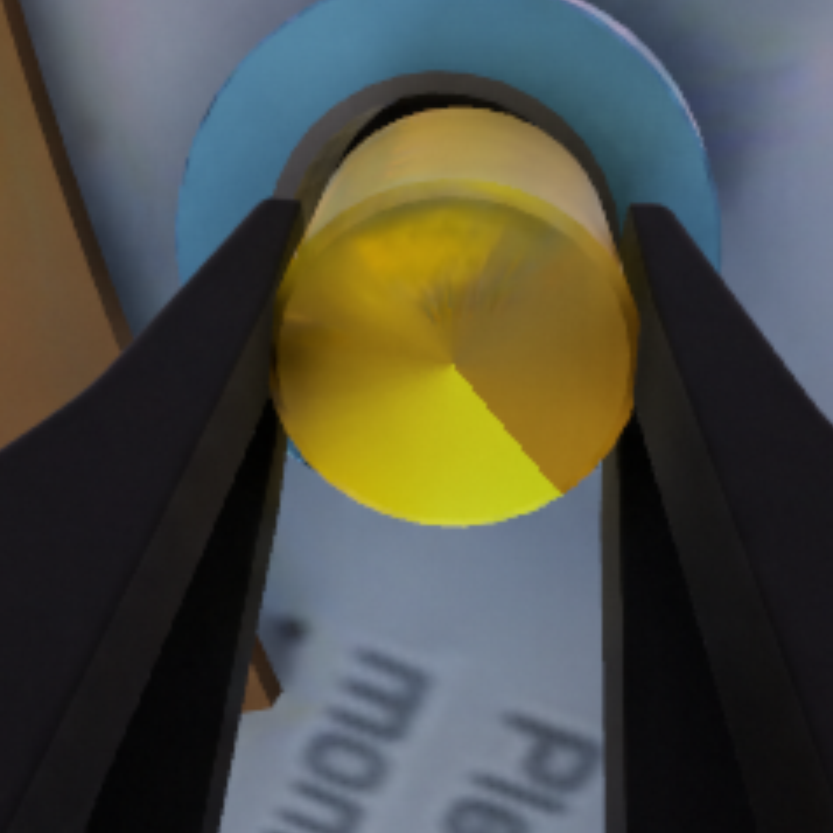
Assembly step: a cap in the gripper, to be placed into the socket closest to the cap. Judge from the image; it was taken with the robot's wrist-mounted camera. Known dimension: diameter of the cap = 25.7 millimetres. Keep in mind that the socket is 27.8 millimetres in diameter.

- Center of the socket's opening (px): [440, 248]
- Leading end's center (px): [460, 251]
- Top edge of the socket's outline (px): [440, 92]
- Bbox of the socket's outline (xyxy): [288, 94, 597, 398]
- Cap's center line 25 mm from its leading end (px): [454, 345]
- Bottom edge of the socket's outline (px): [440, 399]
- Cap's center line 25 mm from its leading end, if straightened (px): [411, 310]
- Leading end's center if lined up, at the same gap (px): [436, 252]
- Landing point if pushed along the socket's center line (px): [463, 247]
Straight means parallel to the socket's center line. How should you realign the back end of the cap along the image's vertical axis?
Tilt it up
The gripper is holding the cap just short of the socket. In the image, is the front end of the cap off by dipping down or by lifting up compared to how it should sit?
up
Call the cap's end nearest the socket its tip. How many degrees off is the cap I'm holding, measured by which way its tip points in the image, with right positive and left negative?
-7°
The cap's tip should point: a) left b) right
b
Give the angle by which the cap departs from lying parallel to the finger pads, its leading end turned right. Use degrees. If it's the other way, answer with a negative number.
0
